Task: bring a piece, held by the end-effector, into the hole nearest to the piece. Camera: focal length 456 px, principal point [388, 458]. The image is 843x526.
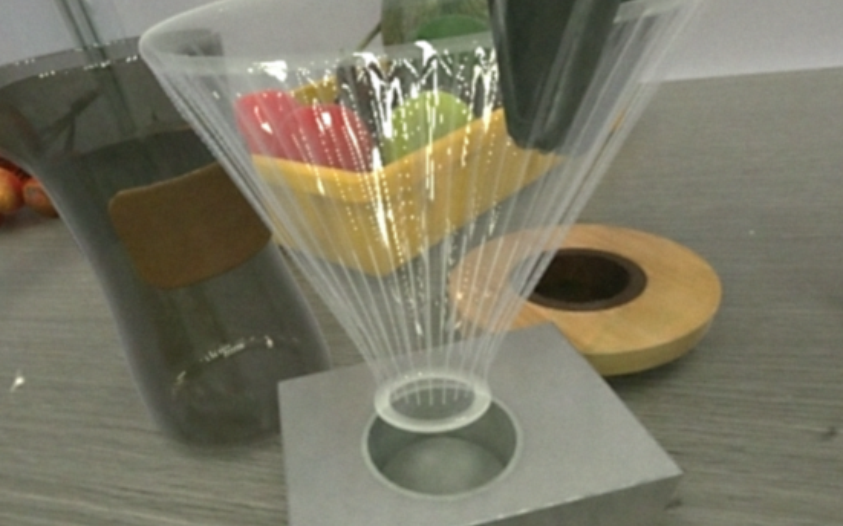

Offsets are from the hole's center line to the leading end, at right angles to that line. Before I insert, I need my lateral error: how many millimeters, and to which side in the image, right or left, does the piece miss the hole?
2 mm, left

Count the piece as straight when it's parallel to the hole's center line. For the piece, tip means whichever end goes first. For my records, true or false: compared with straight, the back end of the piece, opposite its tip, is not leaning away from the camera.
False

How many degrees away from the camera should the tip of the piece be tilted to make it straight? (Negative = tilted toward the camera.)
10°

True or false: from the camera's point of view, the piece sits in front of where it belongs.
False

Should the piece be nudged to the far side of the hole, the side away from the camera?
No
